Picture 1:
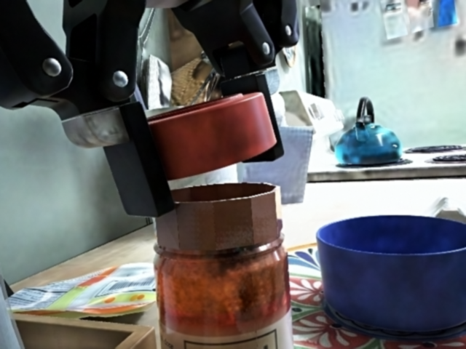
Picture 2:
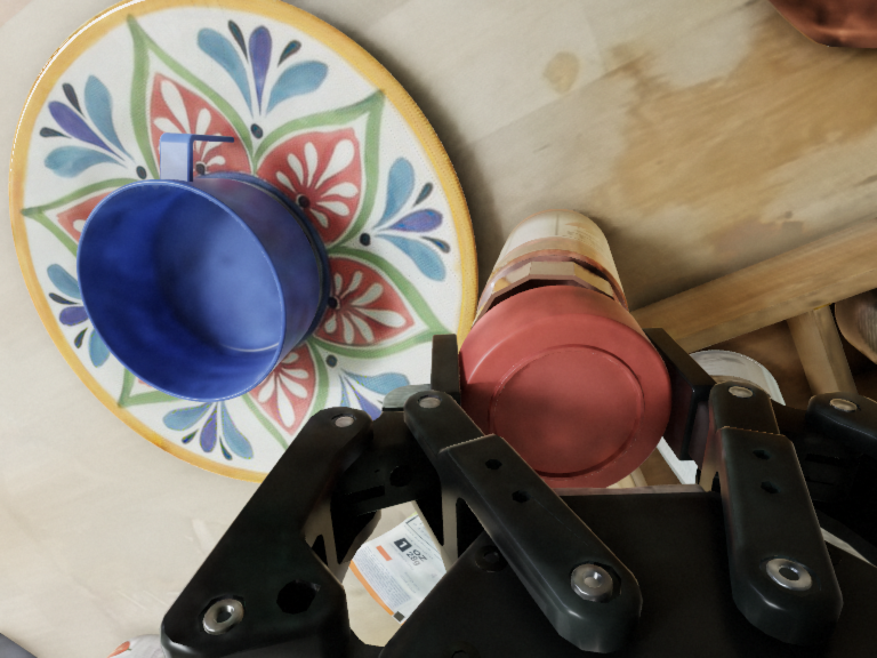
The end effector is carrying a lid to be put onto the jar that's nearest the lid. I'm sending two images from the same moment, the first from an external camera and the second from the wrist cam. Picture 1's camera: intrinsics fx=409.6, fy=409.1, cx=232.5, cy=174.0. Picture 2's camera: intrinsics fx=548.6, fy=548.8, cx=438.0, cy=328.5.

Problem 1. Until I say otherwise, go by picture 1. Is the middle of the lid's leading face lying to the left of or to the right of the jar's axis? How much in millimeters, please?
Left, 2.8 mm
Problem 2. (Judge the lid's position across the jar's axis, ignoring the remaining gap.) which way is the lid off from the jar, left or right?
left
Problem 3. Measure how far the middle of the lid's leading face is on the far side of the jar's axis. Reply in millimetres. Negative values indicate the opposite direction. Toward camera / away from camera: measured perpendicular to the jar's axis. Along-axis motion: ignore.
1.7
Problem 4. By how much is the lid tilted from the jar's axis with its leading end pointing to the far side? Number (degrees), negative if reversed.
6
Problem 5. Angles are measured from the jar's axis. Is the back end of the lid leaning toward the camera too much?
Yes
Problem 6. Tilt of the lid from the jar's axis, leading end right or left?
Right
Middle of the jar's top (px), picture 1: (215, 190)
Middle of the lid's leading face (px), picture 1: (205, 158)
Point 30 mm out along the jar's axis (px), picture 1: (208, 112)
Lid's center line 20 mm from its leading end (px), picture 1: (191, 108)
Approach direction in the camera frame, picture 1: [0.08, 0.99, 0.10]
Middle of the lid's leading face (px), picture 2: (551, 378)
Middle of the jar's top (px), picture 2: (549, 351)
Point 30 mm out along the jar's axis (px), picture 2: (547, 396)
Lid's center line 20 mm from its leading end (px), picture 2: (566, 415)
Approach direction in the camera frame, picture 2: [0.20, -0.35, 0.92]
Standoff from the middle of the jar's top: 12.5 mm
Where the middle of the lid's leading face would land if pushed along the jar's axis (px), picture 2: (551, 360)
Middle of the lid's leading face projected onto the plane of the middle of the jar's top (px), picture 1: (208, 190)
